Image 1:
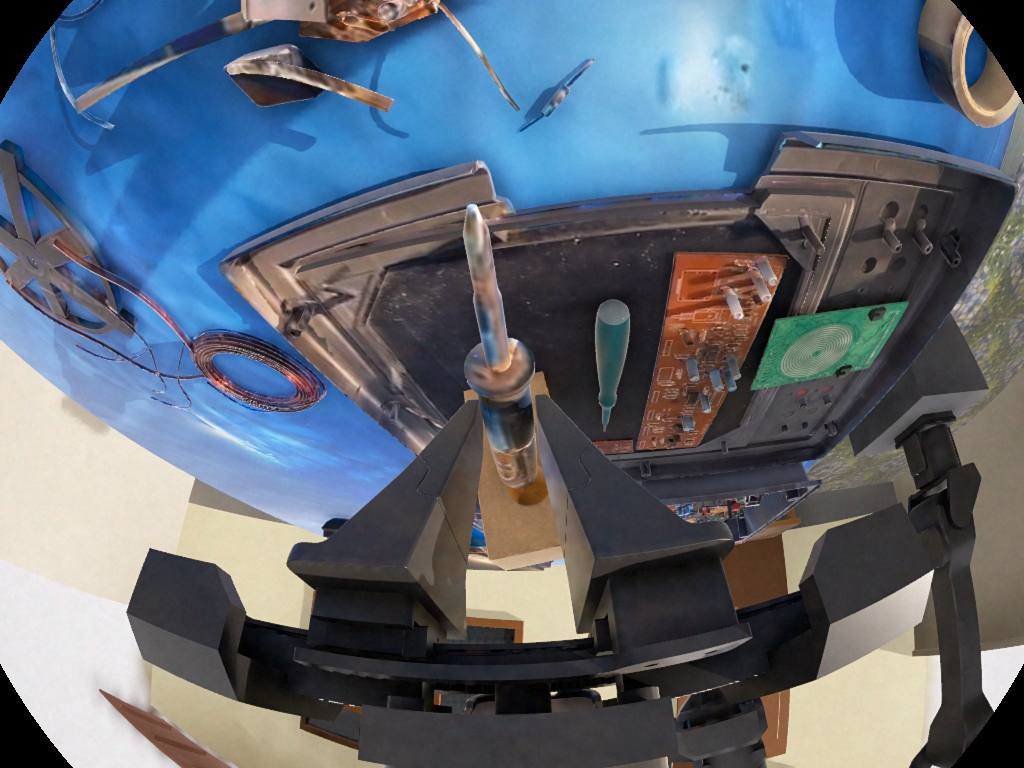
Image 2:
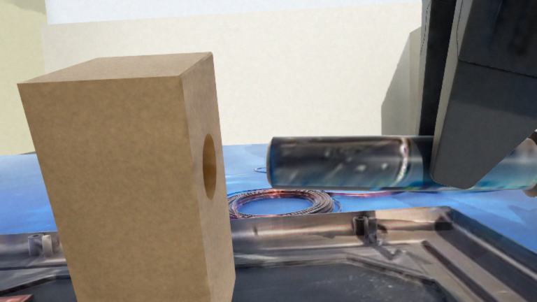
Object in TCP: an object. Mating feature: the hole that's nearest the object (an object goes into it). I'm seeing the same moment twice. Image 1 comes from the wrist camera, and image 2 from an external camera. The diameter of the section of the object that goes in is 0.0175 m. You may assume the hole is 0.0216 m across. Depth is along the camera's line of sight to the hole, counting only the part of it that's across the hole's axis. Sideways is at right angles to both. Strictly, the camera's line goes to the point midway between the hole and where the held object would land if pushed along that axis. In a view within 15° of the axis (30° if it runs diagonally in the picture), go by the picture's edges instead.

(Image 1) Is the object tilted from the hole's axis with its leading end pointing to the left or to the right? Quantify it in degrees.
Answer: 6° left
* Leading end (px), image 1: (518, 471)
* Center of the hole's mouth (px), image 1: (528, 484)
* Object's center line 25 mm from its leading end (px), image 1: (514, 448)
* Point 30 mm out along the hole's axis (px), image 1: (518, 462)
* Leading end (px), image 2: (269, 162)
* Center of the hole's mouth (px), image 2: (210, 166)
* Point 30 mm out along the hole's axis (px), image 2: (302, 163)
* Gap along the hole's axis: 19.1 mm
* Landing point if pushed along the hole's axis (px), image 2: (211, 164)
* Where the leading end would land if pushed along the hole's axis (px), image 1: (524, 485)

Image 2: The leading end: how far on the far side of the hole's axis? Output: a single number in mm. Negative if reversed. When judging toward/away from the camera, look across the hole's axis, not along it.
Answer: 1.8

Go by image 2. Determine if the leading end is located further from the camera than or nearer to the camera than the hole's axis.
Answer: Further
